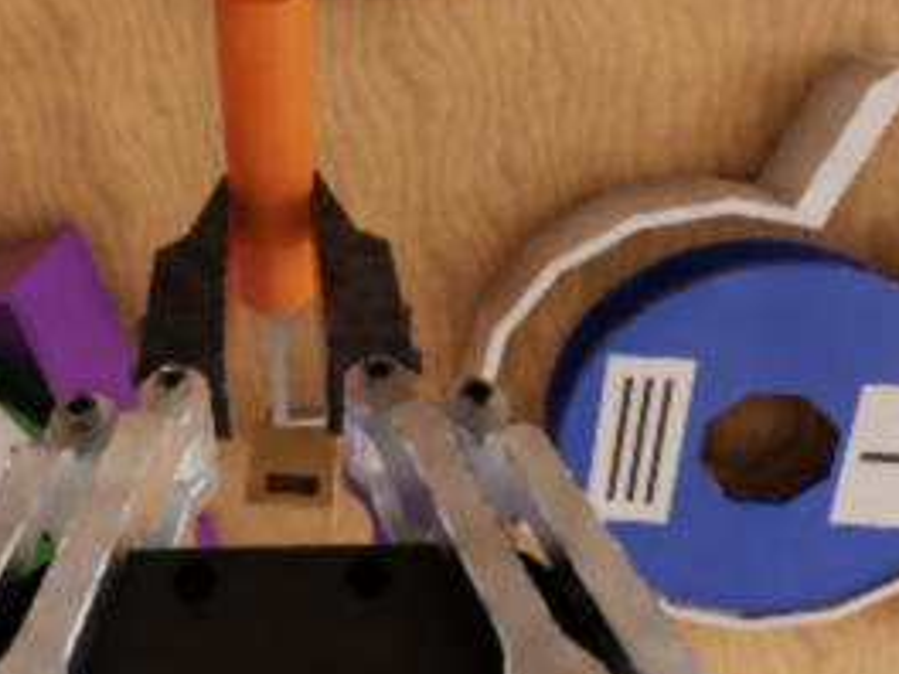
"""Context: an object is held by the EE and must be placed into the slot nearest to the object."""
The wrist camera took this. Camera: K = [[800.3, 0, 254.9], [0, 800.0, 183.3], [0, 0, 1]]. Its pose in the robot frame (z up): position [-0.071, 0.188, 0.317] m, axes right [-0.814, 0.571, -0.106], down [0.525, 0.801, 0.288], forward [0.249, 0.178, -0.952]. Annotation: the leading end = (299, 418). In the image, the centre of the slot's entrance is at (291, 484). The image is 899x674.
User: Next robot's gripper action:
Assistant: Tilt the object's tail end 2.3° away from the viewer, pivoting on its leading end. Twist it 7.5° clockwise, as seen from its tail end. Shift the object 3 mm to the left and 3 mm toward the viewer. Then slide it straight in.
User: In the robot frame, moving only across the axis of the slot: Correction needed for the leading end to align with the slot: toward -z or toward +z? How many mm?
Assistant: 3 mm +z
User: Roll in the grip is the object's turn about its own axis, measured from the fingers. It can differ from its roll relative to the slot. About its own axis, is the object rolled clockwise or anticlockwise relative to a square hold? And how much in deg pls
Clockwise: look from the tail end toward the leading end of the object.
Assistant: 1.2° anticlockwise
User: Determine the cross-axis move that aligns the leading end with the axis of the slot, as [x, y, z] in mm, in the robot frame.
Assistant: [2.8, -0.6, 2.9]
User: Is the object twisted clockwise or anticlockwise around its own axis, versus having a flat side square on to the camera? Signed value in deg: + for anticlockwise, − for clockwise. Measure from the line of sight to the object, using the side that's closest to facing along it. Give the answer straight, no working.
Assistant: 3.1
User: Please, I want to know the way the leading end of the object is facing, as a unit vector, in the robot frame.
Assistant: [0.53, 0.77, -0.37]
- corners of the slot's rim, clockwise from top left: (265, 473), (319, 476), (318, 496), (263, 493)
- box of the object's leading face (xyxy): [272, 409, 326, 427]
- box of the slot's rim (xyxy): [263, 473, 319, 496]
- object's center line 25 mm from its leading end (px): (297, 357)
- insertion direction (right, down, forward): [0.06, 0.81, 0.59]
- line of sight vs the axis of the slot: 33.5°
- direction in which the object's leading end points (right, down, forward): [0.05, 0.79, 0.62]
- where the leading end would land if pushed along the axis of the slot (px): (301, 475)
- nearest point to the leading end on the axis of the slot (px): (288, 427)
